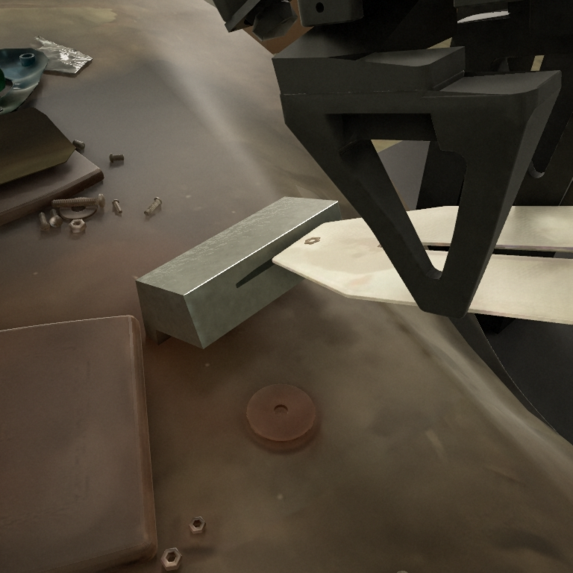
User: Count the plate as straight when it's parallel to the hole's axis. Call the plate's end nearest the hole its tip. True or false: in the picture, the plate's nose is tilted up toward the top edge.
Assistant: False
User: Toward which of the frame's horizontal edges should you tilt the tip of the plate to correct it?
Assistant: Toward the top edge
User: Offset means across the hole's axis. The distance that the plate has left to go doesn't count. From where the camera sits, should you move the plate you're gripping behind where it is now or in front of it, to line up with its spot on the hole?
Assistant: In front
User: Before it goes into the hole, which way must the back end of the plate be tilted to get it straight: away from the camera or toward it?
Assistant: The back end must be tilted 4° toward the camera.
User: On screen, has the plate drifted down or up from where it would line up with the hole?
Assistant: Up
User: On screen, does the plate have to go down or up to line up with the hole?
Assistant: Down
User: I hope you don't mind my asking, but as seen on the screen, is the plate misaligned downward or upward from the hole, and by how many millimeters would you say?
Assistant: Upward, 6.1 mm
